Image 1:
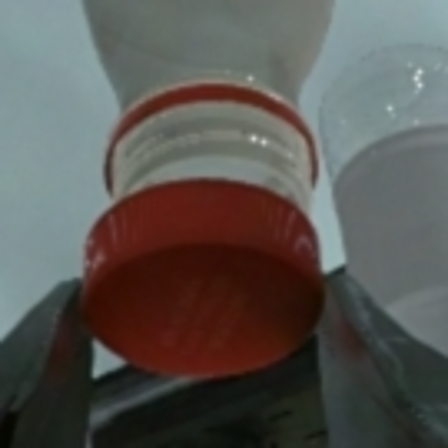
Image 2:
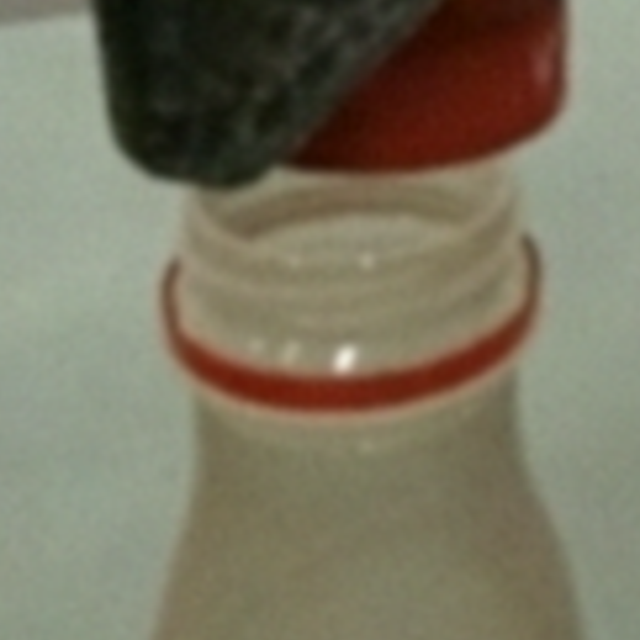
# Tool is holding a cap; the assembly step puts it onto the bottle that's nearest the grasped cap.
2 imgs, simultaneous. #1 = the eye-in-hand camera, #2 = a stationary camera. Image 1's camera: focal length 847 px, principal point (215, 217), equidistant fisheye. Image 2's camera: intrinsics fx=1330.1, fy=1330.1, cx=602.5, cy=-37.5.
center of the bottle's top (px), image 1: (213, 223)
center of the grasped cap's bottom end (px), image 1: (202, 259)
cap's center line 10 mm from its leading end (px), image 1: (203, 308)
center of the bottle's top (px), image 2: (353, 177)
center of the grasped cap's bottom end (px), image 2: (377, 87)
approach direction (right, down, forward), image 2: [-0.03, 0.95, 0.31]
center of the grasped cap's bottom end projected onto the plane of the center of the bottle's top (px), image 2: (378, 170)
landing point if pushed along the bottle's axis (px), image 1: (201, 215)

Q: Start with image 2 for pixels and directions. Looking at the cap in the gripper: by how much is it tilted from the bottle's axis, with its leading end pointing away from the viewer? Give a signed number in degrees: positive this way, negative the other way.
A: 0

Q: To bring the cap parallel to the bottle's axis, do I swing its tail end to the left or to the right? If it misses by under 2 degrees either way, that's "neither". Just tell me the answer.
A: neither

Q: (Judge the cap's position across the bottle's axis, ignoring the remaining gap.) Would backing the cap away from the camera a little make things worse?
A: Yes

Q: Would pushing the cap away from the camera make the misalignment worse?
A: Yes
